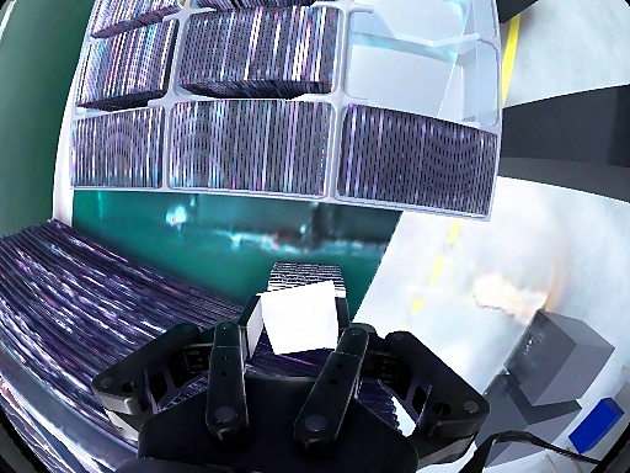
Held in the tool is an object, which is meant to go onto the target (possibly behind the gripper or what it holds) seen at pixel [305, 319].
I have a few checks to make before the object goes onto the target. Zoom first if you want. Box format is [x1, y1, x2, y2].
[220, 210, 370, 360]
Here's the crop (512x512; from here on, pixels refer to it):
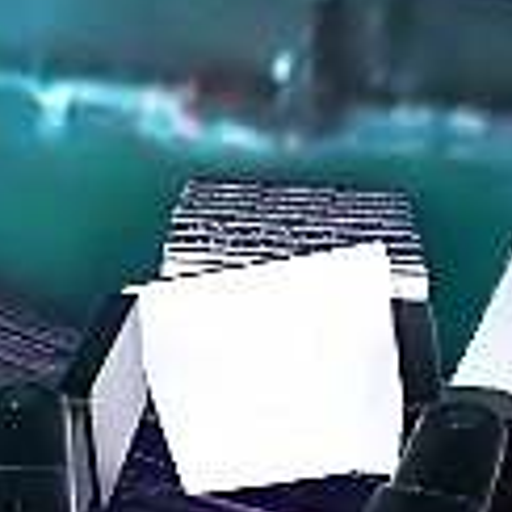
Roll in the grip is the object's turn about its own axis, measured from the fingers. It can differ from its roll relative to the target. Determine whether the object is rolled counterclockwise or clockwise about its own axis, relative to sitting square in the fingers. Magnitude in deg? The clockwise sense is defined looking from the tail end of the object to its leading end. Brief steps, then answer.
Across its leading end, its midline runs from [154, 392] to [408, 349]
Square in the fingers, that would run from [149, 366] to [410, 375]
So it's rolled about 13° counterclockwise
Answer: counterclockwise, 13°
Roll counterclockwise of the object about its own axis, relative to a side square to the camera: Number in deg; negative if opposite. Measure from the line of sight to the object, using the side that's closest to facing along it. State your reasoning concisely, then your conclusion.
Across its leading end, its midline runs from [154, 392] to [408, 349]
Square to the camera, that would run from [149, 352] to [408, 389]
So it's rolled about 20° counterclockwise
Answer: 20
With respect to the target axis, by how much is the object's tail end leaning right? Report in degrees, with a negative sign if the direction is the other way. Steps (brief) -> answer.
Leading end at [278, 373]
10 mm back along its center line: [275, 400]
If it were straight, that would be at [273, 404]
The difference has a component of 0.6 px right
At about 5.84 px/mm, that's 0.6 / 5.84 = 0.1 mm
Its tail end leans asin(0.1 / 10) = 1° that way, so its leading end points left
Answer: 1
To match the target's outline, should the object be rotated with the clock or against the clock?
with
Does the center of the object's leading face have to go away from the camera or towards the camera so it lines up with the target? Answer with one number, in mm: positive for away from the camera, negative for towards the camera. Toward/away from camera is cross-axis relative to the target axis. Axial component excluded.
3.2
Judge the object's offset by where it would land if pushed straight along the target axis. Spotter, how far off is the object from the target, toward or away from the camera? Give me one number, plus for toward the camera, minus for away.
+3.2 mm
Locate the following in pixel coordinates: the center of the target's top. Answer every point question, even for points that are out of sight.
[291, 376]
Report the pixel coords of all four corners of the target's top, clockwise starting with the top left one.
[159, 260], [430, 275], [410, 475], [169, 460]
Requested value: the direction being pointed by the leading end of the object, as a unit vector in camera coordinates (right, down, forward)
[0.02, -0.19, 0.98]
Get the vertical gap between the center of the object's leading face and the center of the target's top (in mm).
4.3 mm
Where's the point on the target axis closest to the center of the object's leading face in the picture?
[289, 389]
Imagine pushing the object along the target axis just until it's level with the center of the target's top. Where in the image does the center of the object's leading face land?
[280, 360]
